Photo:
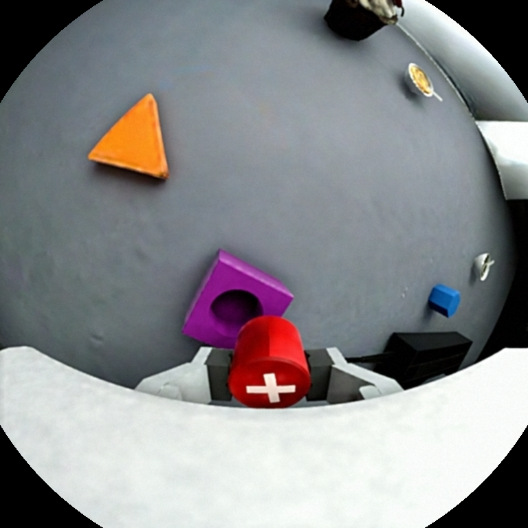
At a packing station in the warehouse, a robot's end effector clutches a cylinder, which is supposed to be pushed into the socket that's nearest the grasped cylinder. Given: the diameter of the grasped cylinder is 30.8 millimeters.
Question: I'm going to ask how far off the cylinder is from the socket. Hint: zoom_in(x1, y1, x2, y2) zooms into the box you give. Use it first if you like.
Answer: zoom_in(140, 280, 320, 460)
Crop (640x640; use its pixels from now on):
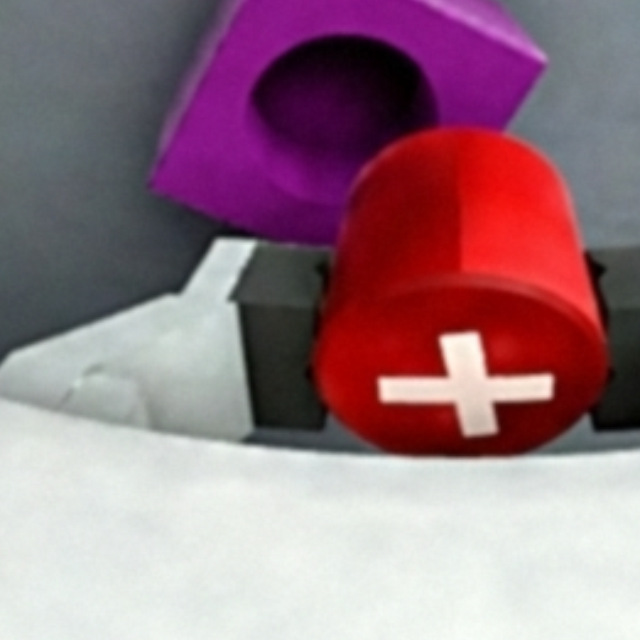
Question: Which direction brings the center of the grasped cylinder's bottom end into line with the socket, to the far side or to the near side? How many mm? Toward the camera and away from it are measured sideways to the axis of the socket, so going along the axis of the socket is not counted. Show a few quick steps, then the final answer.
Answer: Leading end at (458, 221), socket at (342, 124)
Gap along the axis ≈ 24.7 mm
Pushed straight in, it lands at (424, 136)
Its miss has a component of 33.5 px to the far side
Scale that way ≈ 5.3 px/mm
Offset = 33.5 / 5.3 = 6.3 mm
Final answer: 6.3 mm to the near side
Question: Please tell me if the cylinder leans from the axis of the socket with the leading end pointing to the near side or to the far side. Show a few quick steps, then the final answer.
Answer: If it were straight, the cylinder would be seen about 38° from end-on
It's seen about 36° from end-on
Its back end leans 38 - 36 = 2° to the near side, so its leading end points to the far side
Final answer: far side
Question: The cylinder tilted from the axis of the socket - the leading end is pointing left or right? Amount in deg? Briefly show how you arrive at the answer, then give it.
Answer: Leading end at (458, 221)
30 mm back along its center line: (460, 381)
If it were straight, that would be at (520, 377)
The difference has a component of 59.1 px left
At about 9.58 px/mm, that's 59.1 / 9.58 = 6.2 mm
Its back end leans asin(6.2 / 30) = 12° that way, so its leading end points right
Final answer: 12 degrees right
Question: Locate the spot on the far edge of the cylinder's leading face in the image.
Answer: (478, 302)
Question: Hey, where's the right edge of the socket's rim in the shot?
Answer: (436, 98)
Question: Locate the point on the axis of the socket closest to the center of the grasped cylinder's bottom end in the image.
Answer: (358, 210)
